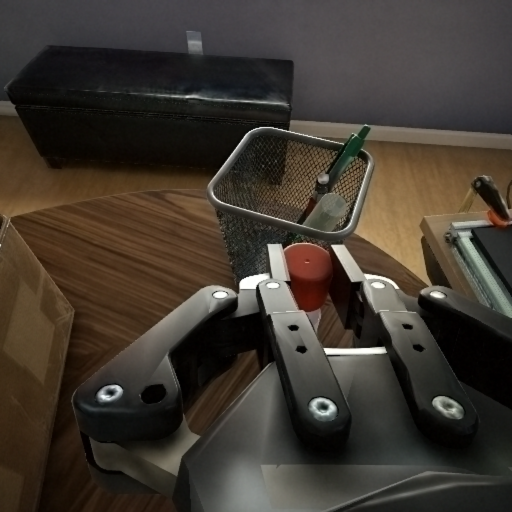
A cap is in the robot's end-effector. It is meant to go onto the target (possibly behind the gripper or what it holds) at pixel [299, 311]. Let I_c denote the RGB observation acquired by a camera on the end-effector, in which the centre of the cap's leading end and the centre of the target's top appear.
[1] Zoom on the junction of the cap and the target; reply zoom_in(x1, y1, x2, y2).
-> zoom_in(260, 240, 390, 370)
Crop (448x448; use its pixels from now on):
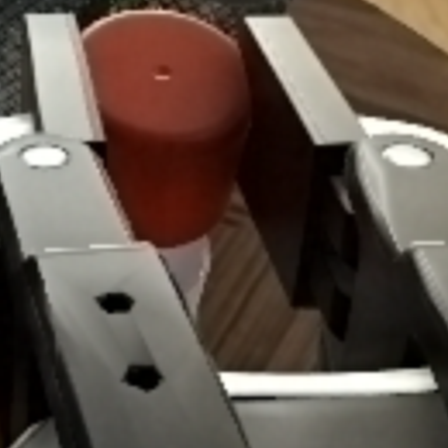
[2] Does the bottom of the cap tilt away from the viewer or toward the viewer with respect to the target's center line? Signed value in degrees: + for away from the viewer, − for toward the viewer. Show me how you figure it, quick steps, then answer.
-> Bottom at (140, 176)
20 mm back along its center line: (160, 80)
If it were straight, that would be at (160, 91)
The difference has a component of 11.2 px away from the viewer
At about 5.93 px/mm, that's 11.2 / 5.93 = 1.9 mm
Its back end leans asin(1.9 / 20) = 5° that way, so its bottom points toward the viewer
So: -5
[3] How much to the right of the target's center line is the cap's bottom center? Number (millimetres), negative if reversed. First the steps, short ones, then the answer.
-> Bottom at (140, 176), target at (135, 247)
Gap along the axis ≈ 19.2 mm
Pushed straight on, it lands at (124, 244)
Its miss has a component of 11.8 px to the left
Scale that way ≈ 6.53 px/mm
Offset = 11.8 / 6.53 = 1.8 mm
So: -1.8
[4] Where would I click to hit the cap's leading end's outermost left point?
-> (51, 154)
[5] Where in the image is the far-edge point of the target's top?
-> (150, 186)
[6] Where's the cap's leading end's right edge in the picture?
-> (231, 197)
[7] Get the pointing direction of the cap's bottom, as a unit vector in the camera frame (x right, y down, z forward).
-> [-0.04, 0.70, 0.71]
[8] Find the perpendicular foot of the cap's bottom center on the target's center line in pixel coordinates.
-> (152, 178)
